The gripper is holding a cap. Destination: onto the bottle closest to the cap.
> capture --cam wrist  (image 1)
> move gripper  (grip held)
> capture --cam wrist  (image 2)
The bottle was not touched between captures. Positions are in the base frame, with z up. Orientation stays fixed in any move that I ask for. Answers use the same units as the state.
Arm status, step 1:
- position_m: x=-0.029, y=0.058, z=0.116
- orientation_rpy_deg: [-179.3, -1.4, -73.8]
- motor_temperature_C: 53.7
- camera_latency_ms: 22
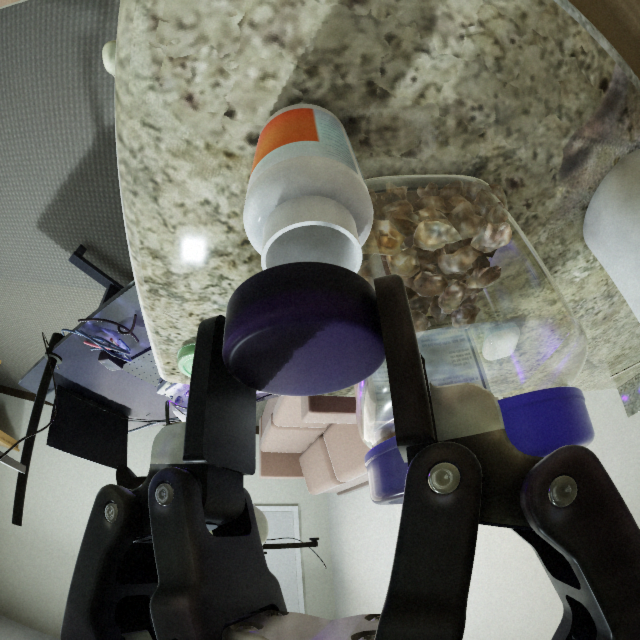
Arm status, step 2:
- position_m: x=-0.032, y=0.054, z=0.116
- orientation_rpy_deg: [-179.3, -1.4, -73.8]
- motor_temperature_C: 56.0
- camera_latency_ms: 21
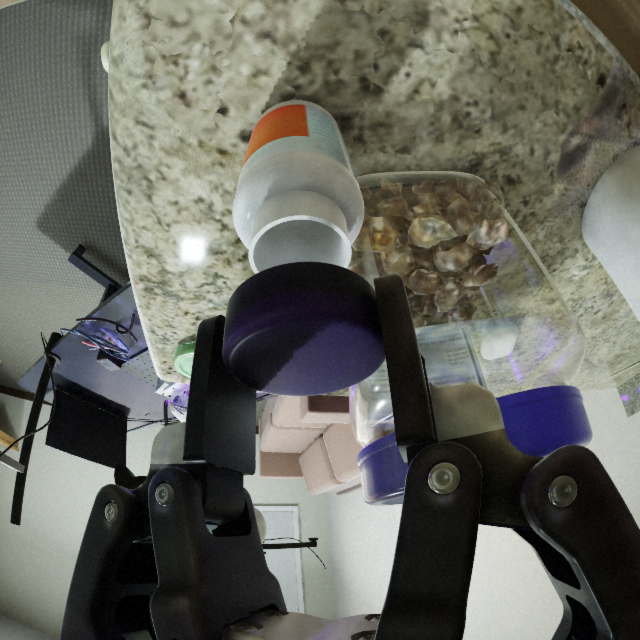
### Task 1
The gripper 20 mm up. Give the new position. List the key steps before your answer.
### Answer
Now at x=-0.032, y=0.054, z=0.116
Move by x=0.000, y=0.000, z=0.020
x: -0.032 + 0.000 = -0.032
y: 0.054 + 0.000 = 0.054
z: 0.116 + 0.020 = 0.136
Final answer: x=-0.032, y=0.054, z=0.136

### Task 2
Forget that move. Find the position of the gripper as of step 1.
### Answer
x=-0.029, y=0.058, z=0.116
